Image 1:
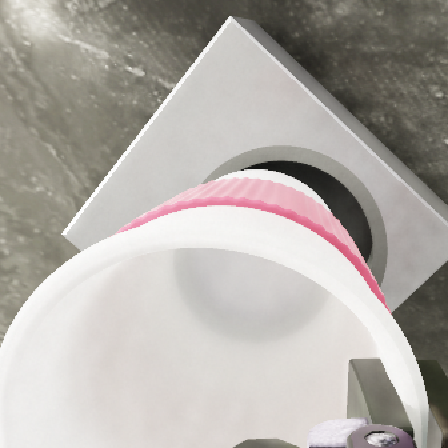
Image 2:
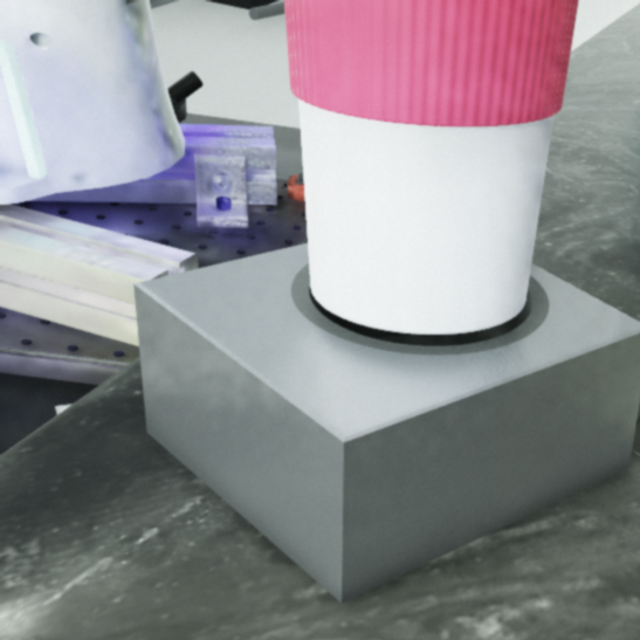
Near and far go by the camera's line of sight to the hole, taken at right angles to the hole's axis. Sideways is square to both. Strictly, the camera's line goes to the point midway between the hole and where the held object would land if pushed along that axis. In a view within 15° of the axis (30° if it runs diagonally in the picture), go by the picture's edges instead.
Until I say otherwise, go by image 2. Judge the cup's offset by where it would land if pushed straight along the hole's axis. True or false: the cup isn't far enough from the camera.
True
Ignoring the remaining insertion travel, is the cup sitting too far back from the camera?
No.
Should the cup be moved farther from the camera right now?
Yes
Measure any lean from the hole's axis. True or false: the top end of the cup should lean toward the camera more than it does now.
True
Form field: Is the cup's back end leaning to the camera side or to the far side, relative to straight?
The back end leans 5° to the far side.
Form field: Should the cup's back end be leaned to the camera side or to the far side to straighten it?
The back end should be leaned 5° to the camera side.
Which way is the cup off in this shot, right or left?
It's off to the left.
